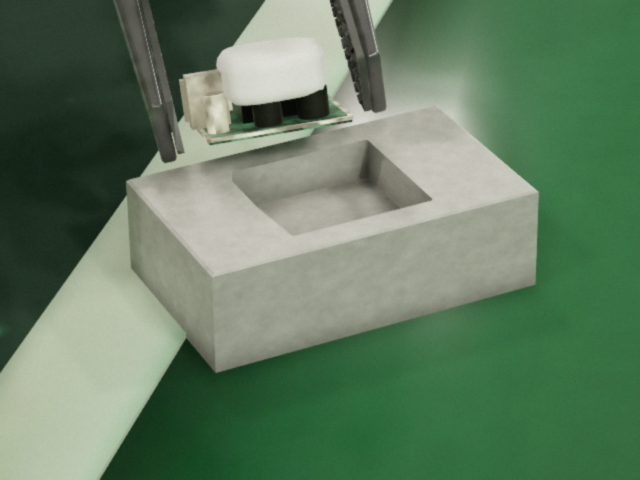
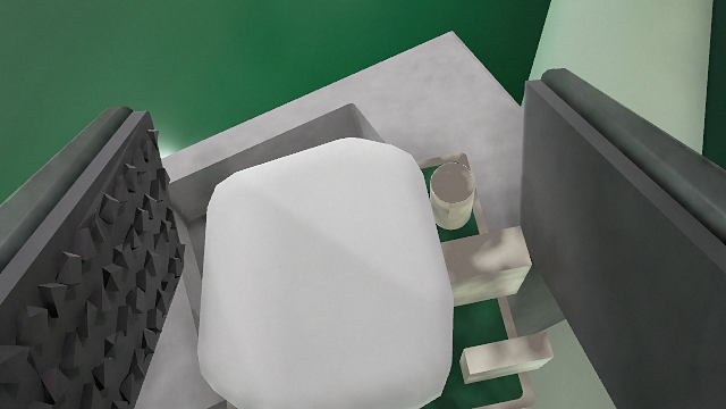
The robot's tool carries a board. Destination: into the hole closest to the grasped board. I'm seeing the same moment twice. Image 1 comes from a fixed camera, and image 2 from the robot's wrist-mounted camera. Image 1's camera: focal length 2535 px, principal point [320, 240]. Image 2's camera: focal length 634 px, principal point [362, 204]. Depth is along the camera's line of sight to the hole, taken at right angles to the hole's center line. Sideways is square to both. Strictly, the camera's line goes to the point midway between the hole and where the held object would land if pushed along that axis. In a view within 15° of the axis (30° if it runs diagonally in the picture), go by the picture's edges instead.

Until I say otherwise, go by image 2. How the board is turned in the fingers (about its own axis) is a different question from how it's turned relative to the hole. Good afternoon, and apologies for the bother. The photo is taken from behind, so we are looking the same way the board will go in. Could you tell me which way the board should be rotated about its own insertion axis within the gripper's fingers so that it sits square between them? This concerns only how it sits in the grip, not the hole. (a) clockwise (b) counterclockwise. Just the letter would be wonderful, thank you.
a
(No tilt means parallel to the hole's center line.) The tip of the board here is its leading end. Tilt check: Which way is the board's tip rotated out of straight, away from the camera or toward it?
The tip is rotated 17.4° away from the camera.
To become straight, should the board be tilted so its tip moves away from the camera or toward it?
It should be tilted so its tip moves toward the camera.
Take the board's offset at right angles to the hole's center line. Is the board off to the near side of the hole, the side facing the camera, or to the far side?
near
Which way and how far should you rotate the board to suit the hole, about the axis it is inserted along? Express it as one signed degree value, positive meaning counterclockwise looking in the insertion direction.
+14.0°
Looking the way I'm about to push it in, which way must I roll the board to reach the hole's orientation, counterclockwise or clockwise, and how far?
Counterclockwise, 14.0°.
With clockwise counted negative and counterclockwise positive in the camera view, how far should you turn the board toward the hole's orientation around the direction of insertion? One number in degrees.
+14.0°
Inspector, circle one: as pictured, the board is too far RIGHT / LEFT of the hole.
Right
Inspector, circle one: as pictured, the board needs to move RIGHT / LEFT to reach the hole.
Left
